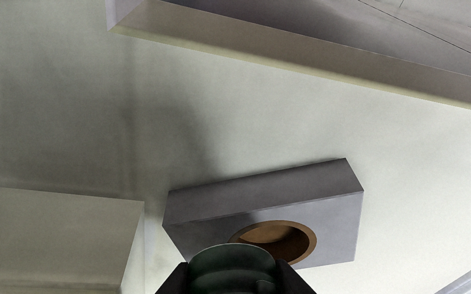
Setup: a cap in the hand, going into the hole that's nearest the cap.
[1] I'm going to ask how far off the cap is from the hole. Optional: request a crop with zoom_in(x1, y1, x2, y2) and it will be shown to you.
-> zoom_in(80, 4, 370, 294)
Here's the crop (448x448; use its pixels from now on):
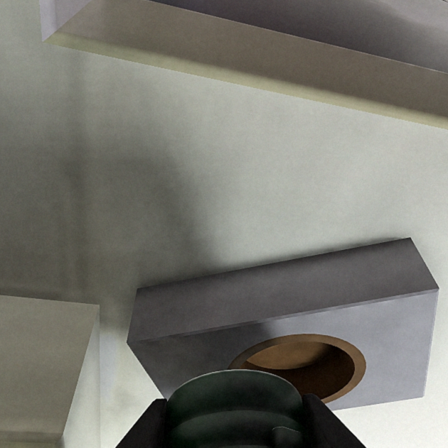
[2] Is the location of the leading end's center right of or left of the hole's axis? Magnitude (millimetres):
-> 17.7 mm left
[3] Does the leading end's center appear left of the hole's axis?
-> Yes
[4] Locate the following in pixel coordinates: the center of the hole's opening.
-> (295, 376)
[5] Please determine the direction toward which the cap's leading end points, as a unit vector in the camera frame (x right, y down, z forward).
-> [-0.05, -0.62, 0.78]
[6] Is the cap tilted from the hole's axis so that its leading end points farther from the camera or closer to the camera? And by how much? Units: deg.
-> 0 deg
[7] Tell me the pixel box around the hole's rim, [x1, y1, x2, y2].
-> [236, 341, 354, 405]
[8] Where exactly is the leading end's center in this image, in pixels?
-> (234, 406)
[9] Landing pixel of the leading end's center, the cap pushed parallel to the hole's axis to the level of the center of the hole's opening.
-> (232, 356)
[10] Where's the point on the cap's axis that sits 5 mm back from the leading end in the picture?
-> (235, 425)
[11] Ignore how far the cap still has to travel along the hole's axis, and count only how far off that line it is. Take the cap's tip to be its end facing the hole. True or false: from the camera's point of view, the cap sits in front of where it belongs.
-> True
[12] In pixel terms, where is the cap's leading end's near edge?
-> (226, 368)
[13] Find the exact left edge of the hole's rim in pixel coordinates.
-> (236, 381)
